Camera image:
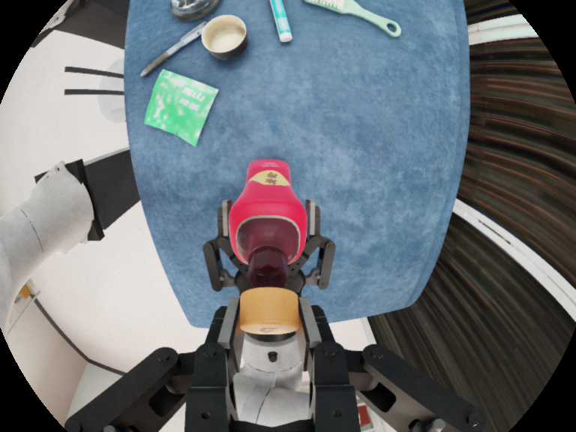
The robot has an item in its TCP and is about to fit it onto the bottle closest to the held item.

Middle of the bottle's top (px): (268, 279)
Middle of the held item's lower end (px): (269, 297)
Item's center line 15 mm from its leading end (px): (269, 324)
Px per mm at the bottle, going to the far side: 1.2
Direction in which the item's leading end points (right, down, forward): [-0.04, -0.74, 0.67]
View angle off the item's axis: 70°
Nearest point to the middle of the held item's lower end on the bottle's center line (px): (268, 300)
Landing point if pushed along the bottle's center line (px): (268, 276)

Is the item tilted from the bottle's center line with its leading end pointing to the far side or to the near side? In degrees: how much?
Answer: Near side, 22°

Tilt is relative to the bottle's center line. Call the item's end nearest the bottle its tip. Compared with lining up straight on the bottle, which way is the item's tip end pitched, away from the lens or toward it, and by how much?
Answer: Toward the lens, 22°

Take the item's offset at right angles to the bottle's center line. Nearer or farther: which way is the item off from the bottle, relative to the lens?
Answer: Nearer

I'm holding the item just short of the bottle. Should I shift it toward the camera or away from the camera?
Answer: I should shift it away from the camera.

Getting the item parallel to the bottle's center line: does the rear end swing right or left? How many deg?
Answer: Right, 1°
